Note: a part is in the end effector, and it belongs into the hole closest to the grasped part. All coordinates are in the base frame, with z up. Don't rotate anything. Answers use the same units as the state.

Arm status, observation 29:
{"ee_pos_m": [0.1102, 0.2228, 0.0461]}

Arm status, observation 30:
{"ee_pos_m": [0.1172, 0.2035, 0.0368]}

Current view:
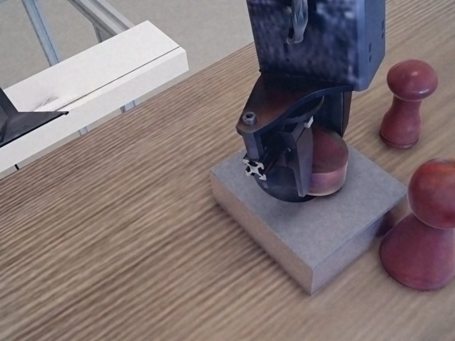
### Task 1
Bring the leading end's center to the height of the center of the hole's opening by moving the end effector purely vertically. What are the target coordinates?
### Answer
[0.1172, 0.2035, 0.0351]
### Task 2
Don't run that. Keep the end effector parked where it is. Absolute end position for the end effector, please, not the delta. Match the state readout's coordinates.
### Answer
[0.1172, 0.2035, 0.0368]
